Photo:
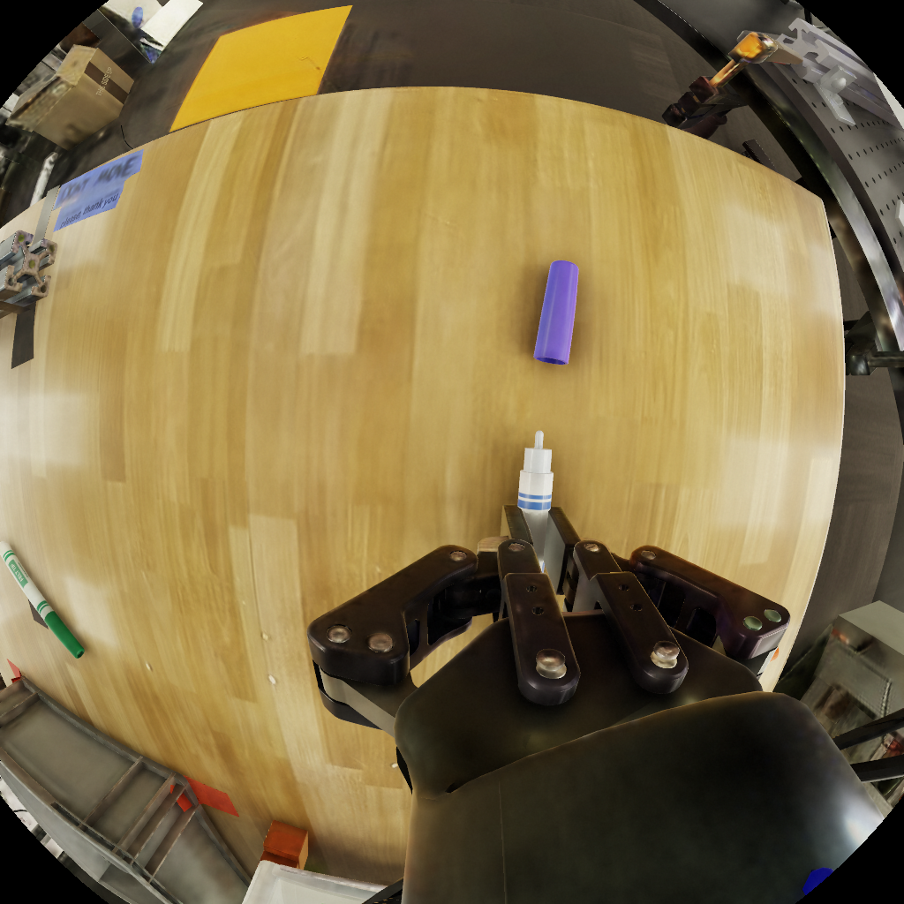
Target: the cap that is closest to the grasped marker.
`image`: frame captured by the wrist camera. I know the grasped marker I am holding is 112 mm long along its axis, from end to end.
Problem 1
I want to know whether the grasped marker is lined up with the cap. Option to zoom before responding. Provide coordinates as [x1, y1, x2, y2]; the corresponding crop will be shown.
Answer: [380, 320, 650, 590]
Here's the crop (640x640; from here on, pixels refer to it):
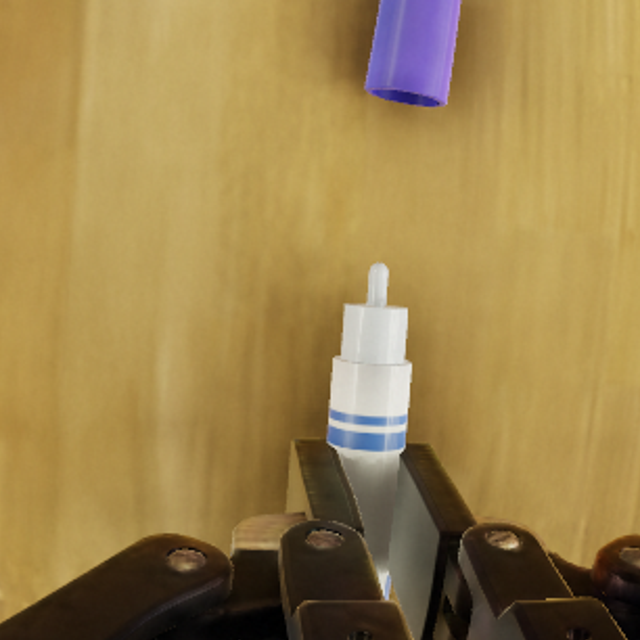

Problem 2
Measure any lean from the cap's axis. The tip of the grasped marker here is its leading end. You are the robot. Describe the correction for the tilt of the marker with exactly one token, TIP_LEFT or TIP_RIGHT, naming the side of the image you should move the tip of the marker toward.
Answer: TIP_RIGHT

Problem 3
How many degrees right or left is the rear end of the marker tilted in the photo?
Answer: 8° right.

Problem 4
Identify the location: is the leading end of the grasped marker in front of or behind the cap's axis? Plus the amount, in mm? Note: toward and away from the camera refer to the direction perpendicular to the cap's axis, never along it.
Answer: Can't tell exactly from this view: probably between 6.0 mm in front and 5.0 mm behind. A closer look or another angle would help.

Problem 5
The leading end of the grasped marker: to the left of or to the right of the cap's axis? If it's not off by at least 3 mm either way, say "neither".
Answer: neither

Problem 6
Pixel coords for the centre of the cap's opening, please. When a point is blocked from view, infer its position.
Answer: (405, 97)

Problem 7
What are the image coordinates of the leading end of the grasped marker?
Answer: (379, 262)

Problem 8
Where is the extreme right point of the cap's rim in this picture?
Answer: (440, 104)

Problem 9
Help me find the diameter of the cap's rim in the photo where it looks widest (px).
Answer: 70 px

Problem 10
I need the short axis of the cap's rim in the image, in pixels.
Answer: 12 px

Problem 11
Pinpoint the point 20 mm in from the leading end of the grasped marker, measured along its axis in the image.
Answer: (371, 375)

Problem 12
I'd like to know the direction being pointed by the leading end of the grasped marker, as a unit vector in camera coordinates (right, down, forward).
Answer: [0.05, -1.00, -0.08]

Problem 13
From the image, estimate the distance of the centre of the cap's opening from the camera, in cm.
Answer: 17.0 cm

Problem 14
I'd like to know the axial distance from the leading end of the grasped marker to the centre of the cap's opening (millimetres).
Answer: 30.2 mm

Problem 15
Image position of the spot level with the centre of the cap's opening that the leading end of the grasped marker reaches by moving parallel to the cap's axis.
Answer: (409, 95)
